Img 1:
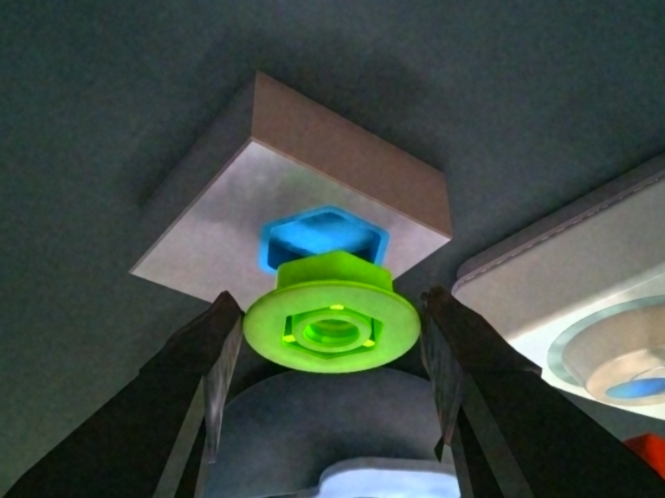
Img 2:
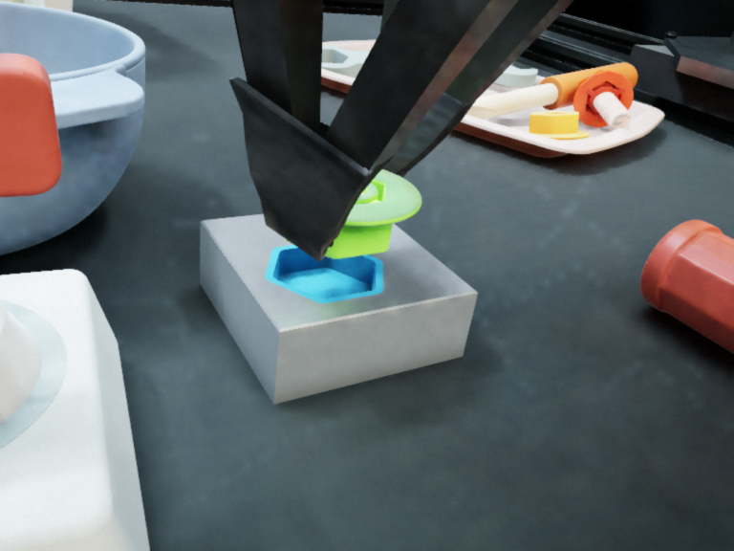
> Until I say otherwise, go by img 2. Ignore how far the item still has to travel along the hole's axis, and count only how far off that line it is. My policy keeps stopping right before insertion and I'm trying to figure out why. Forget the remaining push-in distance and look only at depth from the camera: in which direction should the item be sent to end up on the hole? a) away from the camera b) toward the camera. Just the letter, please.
a
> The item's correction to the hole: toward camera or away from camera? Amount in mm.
Away from camera, 3 mm.
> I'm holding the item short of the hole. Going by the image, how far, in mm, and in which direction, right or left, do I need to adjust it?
2 mm, left
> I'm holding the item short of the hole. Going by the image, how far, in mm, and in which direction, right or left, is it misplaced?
2 mm, right
